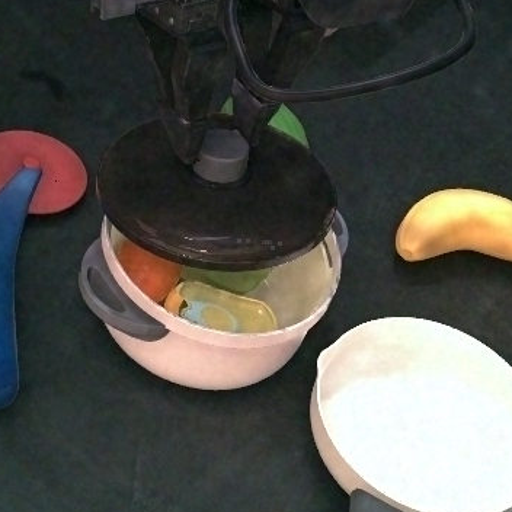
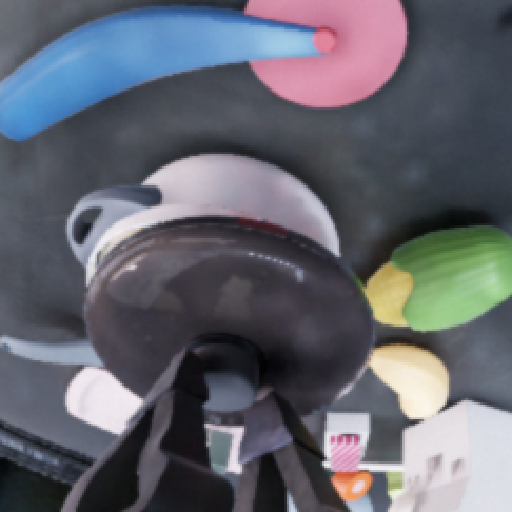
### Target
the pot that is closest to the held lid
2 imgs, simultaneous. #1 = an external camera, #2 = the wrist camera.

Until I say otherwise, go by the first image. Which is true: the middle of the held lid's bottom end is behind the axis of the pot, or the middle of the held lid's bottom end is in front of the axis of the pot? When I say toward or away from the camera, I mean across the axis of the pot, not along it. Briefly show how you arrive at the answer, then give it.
The first image: leading end at (216, 194), pot at (224, 238)
The second image: leading end at (228, 334), pot at (211, 318)
Let g be the gap along the axis, d the offset away from the first image's camera, and s the offset to the right in the first image
s ≈ -11.3 mm
In the first image it looks 18.2 mm out along the axis: 0.7 g + 0.71 d + 0.01 s = 18.2
In the second image it looks 4.6 mm out along the axis: 0.83 g - 0.15 d + 0.53 s = 4.6
Solving: g = 14.8 mm, d = 11.2 mm
Answer: Behind
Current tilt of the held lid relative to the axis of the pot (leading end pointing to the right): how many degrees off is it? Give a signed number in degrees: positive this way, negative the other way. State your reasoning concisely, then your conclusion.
Leading end at (216, 194)
20 mm back along its center line: (221, 160)
If it were straight, that would be at (226, 165)
The difference has a component of 6.9 px to the left
At about 2.13 px/mm, that's 6.9 / 2.13 = 3.2 mm
Its back end leans asin(3.2 / 20) = 9° that way, so its leading end points to the right
Answer: 9
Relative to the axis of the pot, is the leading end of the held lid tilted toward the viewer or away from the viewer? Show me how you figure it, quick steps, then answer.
If it were straight, the held lid would be seen about 46° from end-on
It's seen about 52° from end-on
Its back end leans 52 - 46 = 6° away from the viewer, so its leading end points toward the viewer
Answer: Toward
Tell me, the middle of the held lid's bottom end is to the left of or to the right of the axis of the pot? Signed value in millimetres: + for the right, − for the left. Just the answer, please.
-11.3
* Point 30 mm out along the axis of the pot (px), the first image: (241, 196)
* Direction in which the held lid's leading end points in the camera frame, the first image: [-0.11, 0.79, 0.60]
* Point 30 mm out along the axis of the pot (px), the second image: (197, 377)
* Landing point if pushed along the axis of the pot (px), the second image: (234, 305)
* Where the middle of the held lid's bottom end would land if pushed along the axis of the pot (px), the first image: (208, 215)
